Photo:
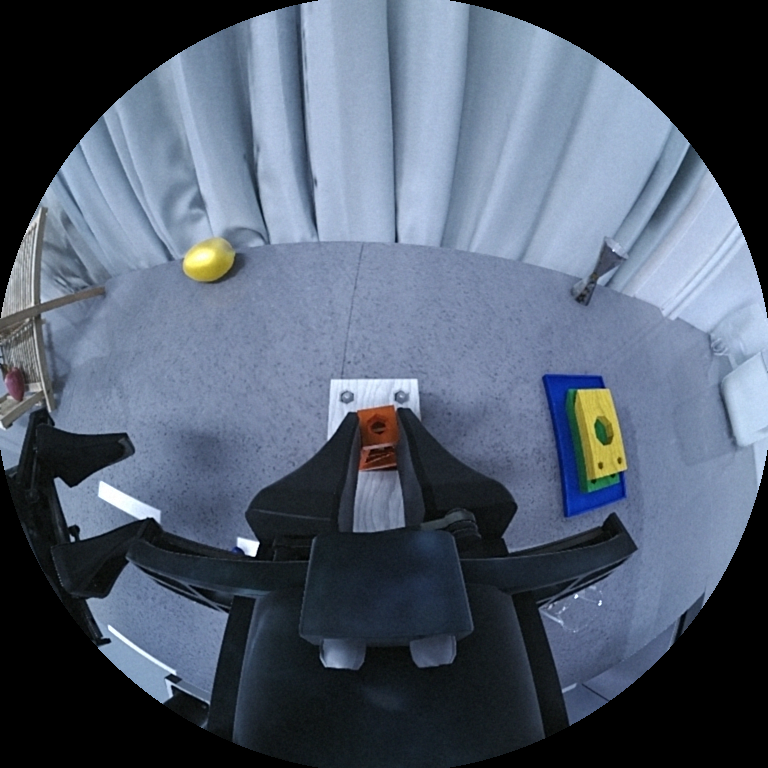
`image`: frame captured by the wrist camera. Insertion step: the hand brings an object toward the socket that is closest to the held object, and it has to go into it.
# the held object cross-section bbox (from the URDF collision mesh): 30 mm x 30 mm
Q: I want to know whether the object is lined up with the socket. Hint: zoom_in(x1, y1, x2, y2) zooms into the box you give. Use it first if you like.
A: zoom_in(320, 400, 430, 510)
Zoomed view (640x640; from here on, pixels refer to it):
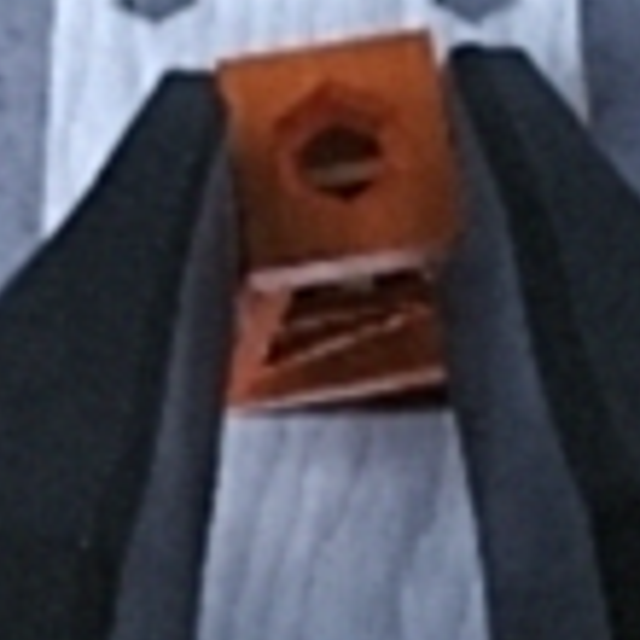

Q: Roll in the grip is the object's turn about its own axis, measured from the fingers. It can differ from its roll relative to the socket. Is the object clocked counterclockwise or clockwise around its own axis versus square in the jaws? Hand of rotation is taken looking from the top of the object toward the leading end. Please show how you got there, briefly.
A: Across its leading end, its midline runs from (189, 271) to (483, 223)
Square in the fingers, that would run from (188, 248) to (486, 246)
So it's rolled about 9° counterclockwise
Final answer: Counterclockwise

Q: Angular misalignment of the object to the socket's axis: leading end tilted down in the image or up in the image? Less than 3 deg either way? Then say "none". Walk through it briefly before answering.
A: Leading end at (337, 248)
30 mm back along its center line: (339, 179)
If it were straight, that would be at (339, 172)
The difference has a component of 7.5 px down in the image
At about 11.73 px/mm, that's 7.5 / 11.73 = 0.6 mm
Its top leans asin(0.6 / 30) = 1° that way, so its leading end points up in the image
Final answer: none

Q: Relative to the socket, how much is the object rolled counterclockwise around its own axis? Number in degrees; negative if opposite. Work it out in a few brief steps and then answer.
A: Across its leading end, its midline runs from (189, 271) to (483, 223)
Matched to the socket, that would run from (188, 248) to (486, 246)
So it's rolled about 9° counterclockwise
Final answer: 9
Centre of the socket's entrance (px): (317, 254)
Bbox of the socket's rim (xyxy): [156, 103, 480, 410]
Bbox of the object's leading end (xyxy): [169, 84, 512, 417]
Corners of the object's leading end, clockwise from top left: (169, 129), (456, 84), (512, 367), (212, 417)
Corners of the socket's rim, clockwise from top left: (163, 104), (469, 103), (480, 408), (156, 410)
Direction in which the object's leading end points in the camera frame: [-0.03, 0.40, 0.92]

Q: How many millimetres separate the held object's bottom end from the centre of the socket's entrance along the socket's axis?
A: Unclear from nearly end-on: probably 0 to 15 mm. A look from the side would help.
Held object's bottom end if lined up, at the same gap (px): (317, 252)
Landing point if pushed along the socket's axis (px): (337, 250)
